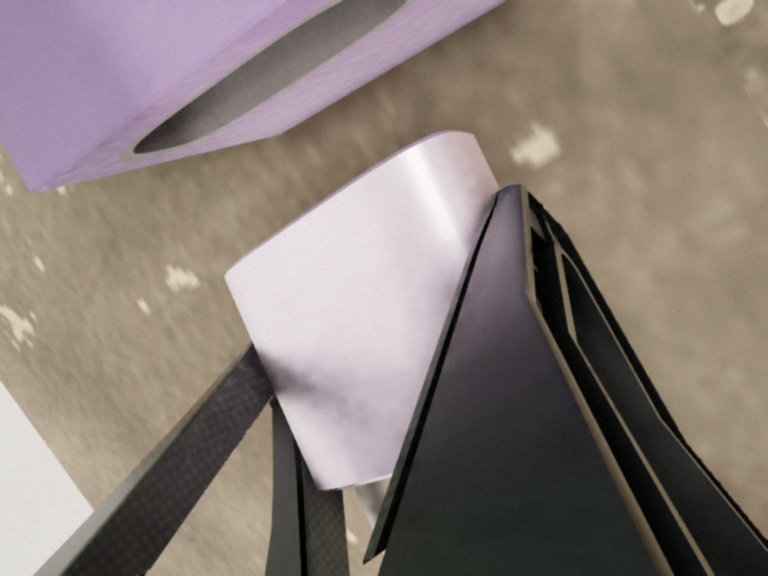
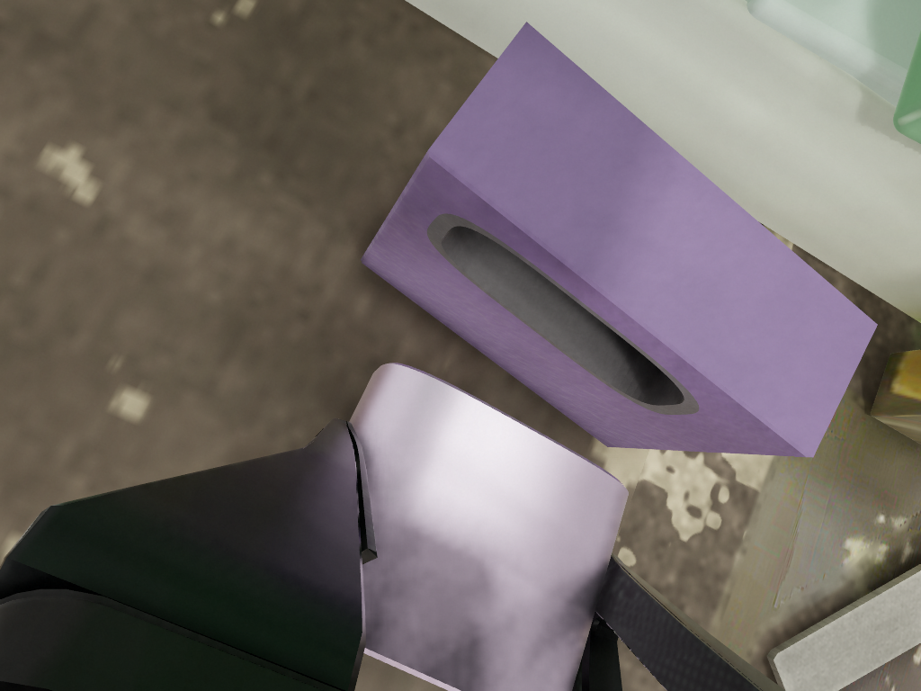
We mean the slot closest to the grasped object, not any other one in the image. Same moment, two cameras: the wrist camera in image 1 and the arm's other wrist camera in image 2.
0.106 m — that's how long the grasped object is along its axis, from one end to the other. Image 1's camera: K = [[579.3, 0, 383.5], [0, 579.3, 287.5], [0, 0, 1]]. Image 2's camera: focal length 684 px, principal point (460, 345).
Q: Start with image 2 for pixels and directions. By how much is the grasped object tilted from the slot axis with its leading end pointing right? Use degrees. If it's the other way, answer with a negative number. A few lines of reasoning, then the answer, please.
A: Leading end at (504, 429)
30 mm back along its center line: (444, 583)
If it were straight, that would be at (415, 568)
The difference has a component of 31.3 px right
At about 5.77 px/mm, that's 31.3 / 5.77 = 5.4 mm
Its back end leans asin(5.4 / 30) = 10° that way, so its leading end points left
Answer: -10

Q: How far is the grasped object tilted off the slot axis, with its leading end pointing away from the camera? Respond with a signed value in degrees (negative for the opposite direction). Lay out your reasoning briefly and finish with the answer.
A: If it were straight, the grasped object would be seen about 79° from end-on
It's seen about 70° from end-on
Its back end leans 79 - 70 = 9° closer to the camera, so its leading end points farther from the camera
Answer: +9

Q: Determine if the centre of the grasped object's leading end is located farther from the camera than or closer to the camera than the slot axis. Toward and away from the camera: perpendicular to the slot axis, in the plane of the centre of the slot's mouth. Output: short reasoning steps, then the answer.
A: Image 2: leading end at (504, 429), slot at (561, 321)
Image 1: leading end at (334, 206), slot at (259, 82)
Let g be the gap along the axis, d the offset away from image 2's camera, and s the offset to the right in image 2
s ≈ 1.8 mm
In image 2 it looks 22.8 mm out along the axis: 0.93 g + 0.36 d = 22.8
In image 1 it looks 2.6 mm across the axis (right is positive): 0.79 d + 0.61 s = 2.6
Solving: g = 23.8 mm, d = 1.9 mm
Answer: farther
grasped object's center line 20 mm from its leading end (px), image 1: (382, 310)
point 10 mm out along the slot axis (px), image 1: (285, 138)
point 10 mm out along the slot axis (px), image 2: (534, 362)
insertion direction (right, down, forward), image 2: [0.54, -0.80, 0.26]
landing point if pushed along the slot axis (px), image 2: (567, 329)
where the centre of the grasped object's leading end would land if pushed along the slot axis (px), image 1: (273, 75)
